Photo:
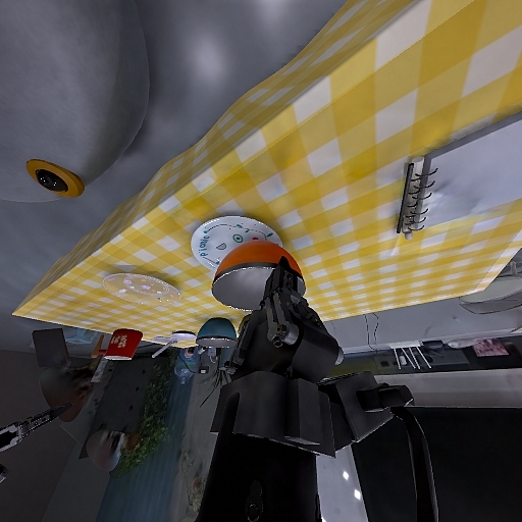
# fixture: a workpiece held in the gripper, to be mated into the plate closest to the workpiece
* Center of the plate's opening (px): [238, 253]
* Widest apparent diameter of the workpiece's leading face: 44 px
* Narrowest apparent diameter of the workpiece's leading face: 28 px
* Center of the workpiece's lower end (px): [258, 254]

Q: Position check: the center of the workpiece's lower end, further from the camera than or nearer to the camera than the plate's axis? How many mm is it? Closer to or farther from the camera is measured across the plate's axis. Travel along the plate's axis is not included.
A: Hard to tell from this view: probably between 8.0 mm nearer and 3.0 mm further. A closer look or another angle would help.
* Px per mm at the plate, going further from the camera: 0.4
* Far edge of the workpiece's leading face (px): [256, 267]
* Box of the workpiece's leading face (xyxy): [236, 238, 280, 267]
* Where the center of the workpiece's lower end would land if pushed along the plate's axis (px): [258, 252]
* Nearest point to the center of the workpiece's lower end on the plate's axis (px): [237, 254]
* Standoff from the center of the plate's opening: 3.3 mm
